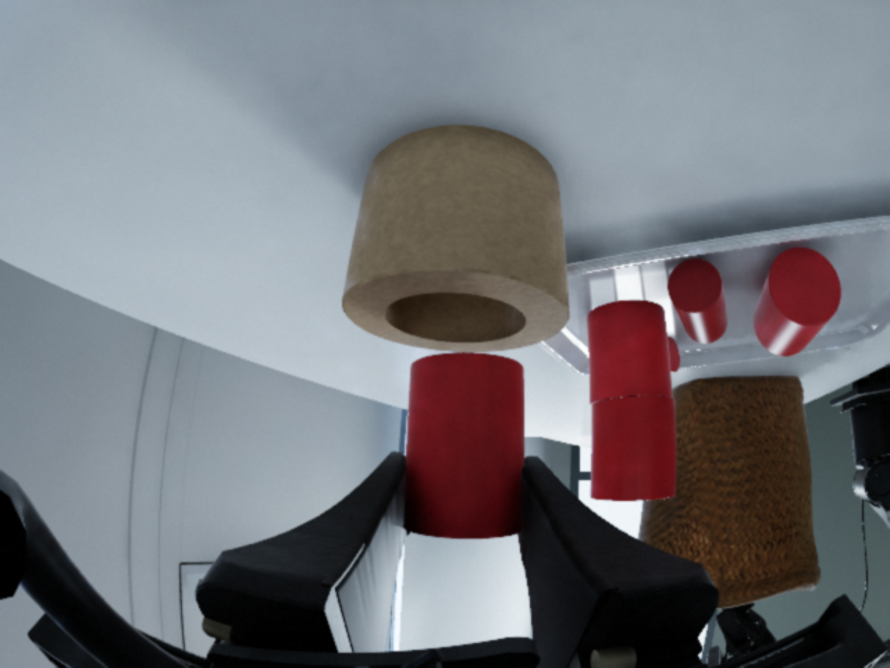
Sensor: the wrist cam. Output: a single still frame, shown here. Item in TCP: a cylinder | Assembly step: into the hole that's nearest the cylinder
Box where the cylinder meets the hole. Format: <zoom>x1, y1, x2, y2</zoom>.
<zoom>220, 268, 620, 668</zoom>
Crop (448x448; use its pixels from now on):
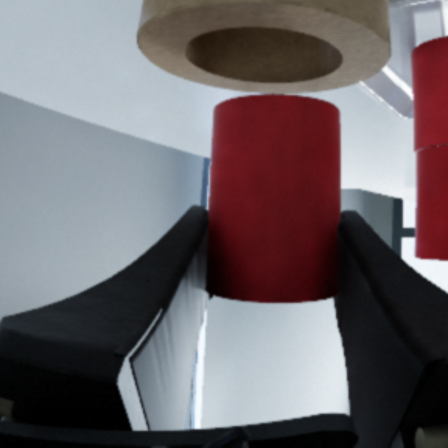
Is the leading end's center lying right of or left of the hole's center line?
Right
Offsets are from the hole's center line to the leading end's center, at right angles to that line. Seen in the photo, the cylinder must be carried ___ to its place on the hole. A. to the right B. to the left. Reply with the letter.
B
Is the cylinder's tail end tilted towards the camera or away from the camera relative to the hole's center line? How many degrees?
Towards, 1 degree
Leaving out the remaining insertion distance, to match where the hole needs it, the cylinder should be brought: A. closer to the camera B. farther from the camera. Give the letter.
A
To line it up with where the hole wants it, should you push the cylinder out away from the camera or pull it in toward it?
Pull in
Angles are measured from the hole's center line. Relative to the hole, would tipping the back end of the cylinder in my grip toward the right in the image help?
No
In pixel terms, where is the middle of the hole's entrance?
(263, 59)
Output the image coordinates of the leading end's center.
(276, 112)
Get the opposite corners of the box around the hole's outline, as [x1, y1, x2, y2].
[184, 26, 342, 83]
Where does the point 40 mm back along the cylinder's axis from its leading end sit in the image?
(273, 259)
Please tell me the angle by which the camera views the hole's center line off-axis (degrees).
70 degrees
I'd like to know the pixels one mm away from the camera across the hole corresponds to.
1.3
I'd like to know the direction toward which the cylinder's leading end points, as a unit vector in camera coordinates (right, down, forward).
[0.03, -0.94, 0.33]
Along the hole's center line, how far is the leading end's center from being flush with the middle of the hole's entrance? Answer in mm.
10.4 mm
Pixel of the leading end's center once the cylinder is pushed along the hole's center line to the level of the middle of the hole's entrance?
(278, 75)
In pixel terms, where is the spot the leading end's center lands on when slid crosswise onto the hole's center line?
(260, 99)
